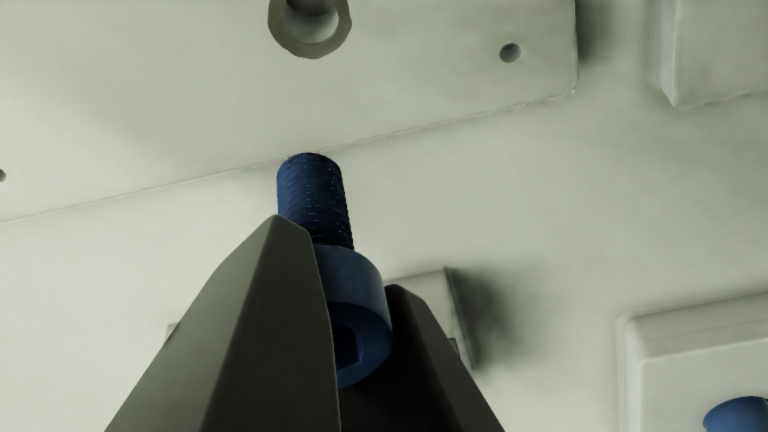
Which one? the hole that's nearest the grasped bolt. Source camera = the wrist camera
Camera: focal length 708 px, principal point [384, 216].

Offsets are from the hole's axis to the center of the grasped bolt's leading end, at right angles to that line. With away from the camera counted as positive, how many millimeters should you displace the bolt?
-6.6 mm

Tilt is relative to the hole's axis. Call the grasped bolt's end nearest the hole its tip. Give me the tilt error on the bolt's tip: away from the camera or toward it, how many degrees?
Away from the camera, 4°

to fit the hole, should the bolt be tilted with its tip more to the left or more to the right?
right

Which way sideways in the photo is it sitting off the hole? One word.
right
